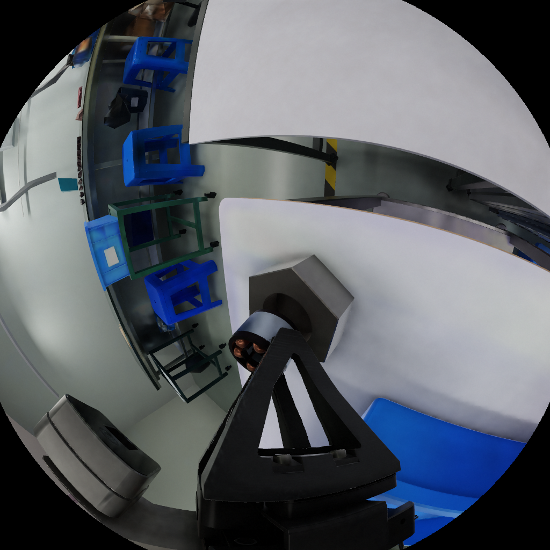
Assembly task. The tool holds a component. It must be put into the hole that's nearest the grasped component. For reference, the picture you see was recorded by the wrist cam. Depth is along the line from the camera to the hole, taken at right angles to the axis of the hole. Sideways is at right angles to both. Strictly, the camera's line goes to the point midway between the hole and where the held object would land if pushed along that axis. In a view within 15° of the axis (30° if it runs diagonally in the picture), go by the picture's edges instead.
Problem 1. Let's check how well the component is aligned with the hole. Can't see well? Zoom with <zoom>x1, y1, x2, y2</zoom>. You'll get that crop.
<zoom>230, 250, 340, 360</zoom>
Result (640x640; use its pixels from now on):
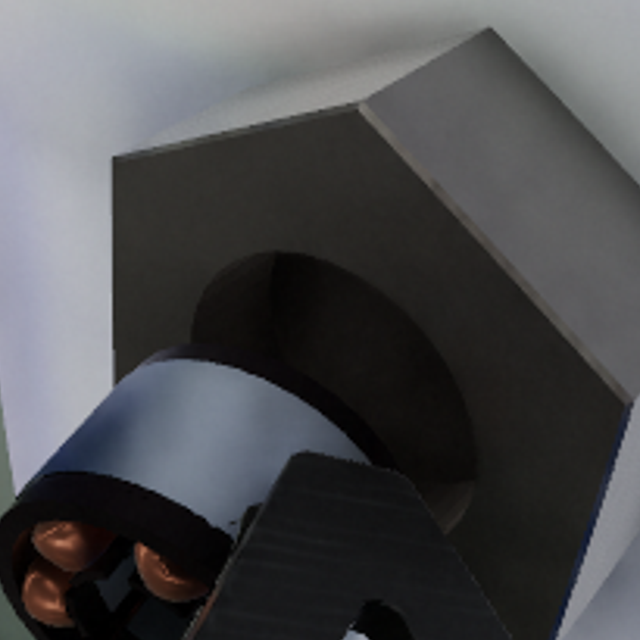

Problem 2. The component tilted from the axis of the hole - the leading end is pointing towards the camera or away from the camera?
Away

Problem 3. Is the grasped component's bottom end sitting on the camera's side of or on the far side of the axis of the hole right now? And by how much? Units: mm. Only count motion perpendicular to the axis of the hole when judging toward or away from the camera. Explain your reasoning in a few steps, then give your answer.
Leading end at [261, 475], hole at [324, 410]
Gap along the axis ≈ 10.8 mm
Pushed straight in, it lands at [321, 425]
Its miss has a component of 11.8 px away from the camera
Scale that way ≈ 5.79 px/mm
Offset = 11.8 / 5.79 = 2.0 mm
Final answer: 2.0 mm to the far side

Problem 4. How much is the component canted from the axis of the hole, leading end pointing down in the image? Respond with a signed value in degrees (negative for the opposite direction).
-11

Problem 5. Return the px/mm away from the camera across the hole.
5.9

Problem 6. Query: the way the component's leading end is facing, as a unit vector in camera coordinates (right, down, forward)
[0.47, -0.47, 0.75]

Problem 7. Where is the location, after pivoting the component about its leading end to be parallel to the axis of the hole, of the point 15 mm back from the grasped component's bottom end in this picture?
[167, 553]

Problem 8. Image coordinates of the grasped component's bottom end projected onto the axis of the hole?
[263, 460]

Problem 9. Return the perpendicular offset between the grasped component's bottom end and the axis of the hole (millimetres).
2.3
